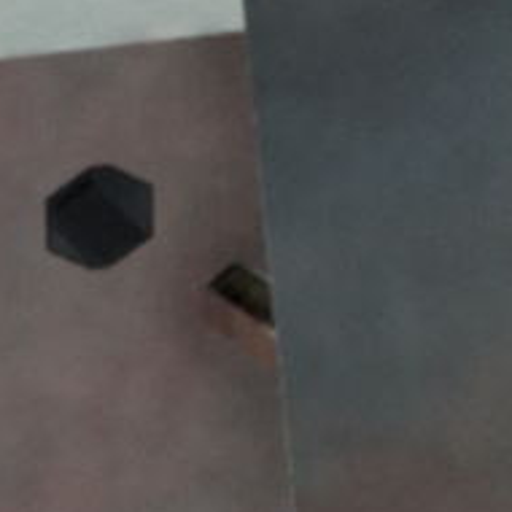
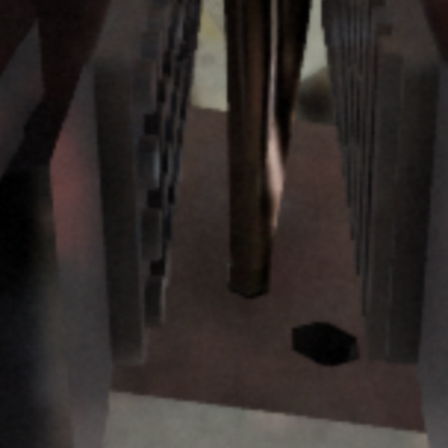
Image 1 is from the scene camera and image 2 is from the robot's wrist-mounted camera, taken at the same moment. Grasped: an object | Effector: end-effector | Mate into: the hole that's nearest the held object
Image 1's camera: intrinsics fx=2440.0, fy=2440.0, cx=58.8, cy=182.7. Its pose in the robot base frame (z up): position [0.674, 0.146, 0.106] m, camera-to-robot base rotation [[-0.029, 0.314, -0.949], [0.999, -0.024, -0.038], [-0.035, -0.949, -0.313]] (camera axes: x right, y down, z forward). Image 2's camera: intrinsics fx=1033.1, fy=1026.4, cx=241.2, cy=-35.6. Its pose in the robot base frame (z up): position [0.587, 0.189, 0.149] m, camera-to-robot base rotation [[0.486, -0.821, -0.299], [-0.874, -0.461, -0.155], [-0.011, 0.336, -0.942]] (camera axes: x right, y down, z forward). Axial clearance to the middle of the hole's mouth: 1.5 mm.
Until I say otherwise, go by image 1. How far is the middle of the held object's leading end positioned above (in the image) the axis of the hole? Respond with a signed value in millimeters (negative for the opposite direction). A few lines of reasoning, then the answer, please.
Leading end at (235, 298), hole at (100, 217)
Gap along the axis ≈ 1.5 mm
Pushed straight in, it lands at (227, 291)
Its miss has a component of 88.1 px down in the image
Scale that way ≈ 14.07 px/mm
Offset = 88.1 / 14.07 = 6.3 mm
Final answer: -6.3
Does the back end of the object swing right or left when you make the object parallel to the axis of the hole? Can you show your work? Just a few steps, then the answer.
Leading end at (235, 298)
10 mm back along its center line: (312, 347)
If it were straight, that would be at (295, 349)
The difference has a component of 17.5 px right
At about 14.45 px/mm, that's 17.5 / 14.45 = 1.2 mm
Its back end leans asin(1.2 / 10) = 7° that way, so its leading end points left
Final answer: Left
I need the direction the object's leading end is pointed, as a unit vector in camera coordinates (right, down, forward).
[-0.43, -0.28, 0.86]
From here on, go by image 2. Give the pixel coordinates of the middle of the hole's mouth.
(324, 343)
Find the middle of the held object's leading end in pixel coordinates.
(248, 285)
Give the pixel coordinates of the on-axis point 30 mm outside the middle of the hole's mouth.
(376, 110)
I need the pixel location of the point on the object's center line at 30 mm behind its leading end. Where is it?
(257, 55)
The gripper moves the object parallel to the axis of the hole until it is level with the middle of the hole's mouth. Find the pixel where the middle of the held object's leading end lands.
(246, 296)
